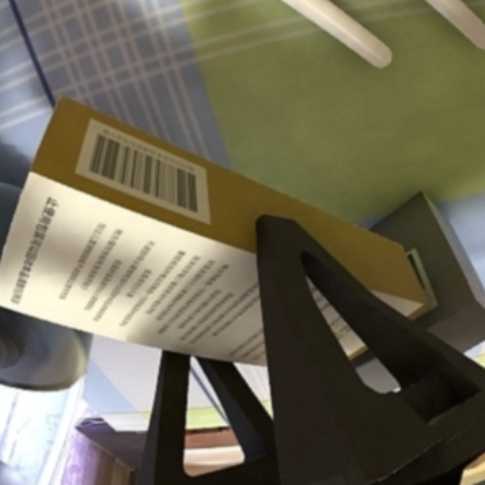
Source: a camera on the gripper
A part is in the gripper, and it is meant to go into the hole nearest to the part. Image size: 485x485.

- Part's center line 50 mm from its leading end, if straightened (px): [286, 257]
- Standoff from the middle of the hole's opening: 7.8 mm
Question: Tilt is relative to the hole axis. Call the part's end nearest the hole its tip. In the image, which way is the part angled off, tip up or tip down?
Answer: Tip up
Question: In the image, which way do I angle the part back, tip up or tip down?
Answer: Tip down
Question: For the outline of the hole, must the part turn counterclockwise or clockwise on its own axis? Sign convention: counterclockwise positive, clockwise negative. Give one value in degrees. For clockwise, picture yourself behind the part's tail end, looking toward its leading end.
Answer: +1
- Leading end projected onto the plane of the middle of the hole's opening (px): [374, 319]
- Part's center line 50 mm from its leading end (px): [274, 290]
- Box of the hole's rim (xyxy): [313, 252, 432, 369]
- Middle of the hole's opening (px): [366, 312]
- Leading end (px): [364, 312]
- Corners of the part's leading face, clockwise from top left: [312, 316], [402, 244], [430, 306], [328, 374]
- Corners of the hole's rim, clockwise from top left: [313, 316], [411, 252], [432, 306], [320, 369]
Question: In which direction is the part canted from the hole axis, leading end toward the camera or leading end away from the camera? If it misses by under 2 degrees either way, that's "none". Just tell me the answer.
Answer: Away
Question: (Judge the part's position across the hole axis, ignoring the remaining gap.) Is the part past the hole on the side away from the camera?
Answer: No
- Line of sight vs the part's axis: 42 degrees
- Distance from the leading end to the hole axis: 6.8 mm
